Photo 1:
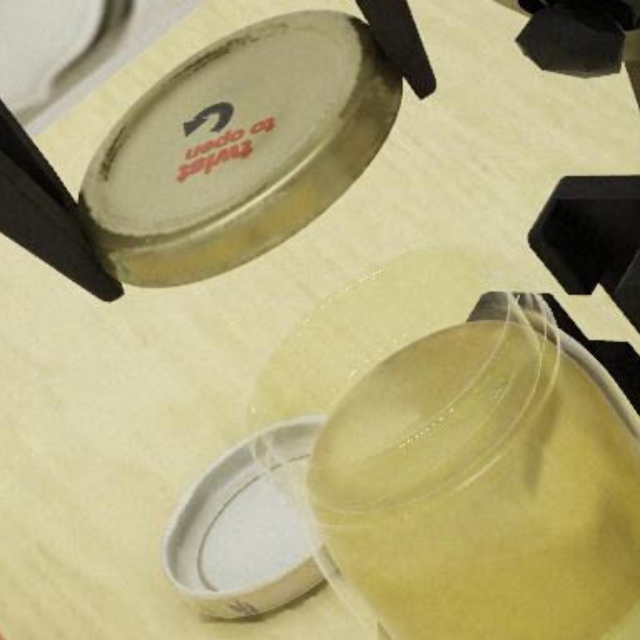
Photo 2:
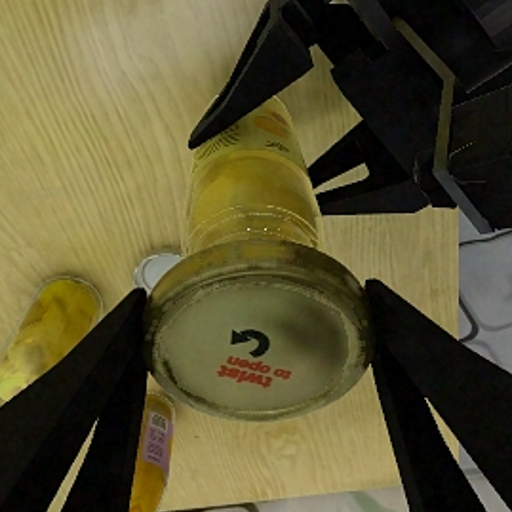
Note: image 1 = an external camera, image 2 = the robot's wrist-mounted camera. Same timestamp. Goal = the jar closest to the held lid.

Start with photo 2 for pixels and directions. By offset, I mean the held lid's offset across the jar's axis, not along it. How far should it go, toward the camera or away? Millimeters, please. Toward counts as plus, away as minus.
-18 mm
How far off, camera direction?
18 mm too close to the camera.
